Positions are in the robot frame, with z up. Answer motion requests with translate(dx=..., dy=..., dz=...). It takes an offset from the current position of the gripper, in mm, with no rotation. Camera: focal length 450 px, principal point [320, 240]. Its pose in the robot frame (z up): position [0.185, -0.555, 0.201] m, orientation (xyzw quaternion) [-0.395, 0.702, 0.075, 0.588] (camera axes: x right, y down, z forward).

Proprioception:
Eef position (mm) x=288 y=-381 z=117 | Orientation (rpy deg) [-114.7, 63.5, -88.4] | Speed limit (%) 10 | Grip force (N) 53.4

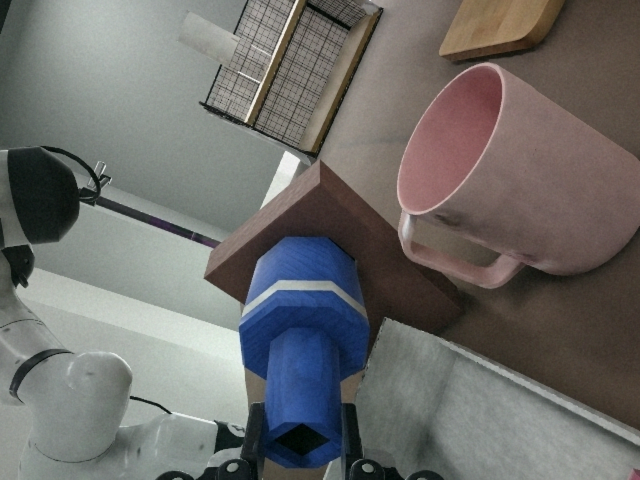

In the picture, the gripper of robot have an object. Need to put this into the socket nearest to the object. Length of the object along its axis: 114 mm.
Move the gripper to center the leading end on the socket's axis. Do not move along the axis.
translate(dx=0, dy=3, dz=-2)
